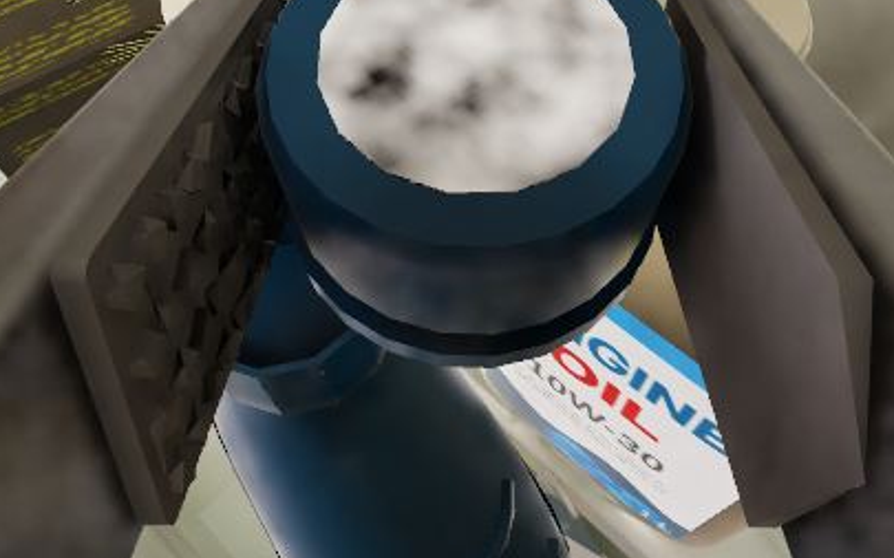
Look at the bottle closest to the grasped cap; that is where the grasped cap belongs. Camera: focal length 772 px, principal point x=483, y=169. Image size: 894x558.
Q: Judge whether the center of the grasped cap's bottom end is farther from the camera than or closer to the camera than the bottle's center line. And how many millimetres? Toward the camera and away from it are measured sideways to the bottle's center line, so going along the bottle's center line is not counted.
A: 18.5 mm closer
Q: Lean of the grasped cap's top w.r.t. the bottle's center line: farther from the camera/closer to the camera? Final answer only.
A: closer
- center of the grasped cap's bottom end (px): x=472, y=189
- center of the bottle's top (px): x=278, y=271
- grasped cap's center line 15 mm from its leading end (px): x=474, y=118
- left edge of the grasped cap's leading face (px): x=292, y=237
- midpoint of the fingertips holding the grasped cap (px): x=475, y=76
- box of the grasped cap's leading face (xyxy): [289, 48, 652, 368]
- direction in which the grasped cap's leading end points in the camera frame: [-0.03, 0.50, 0.87]
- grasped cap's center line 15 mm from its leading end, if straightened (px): x=472, y=111
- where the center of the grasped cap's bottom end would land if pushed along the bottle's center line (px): x=471, y=324
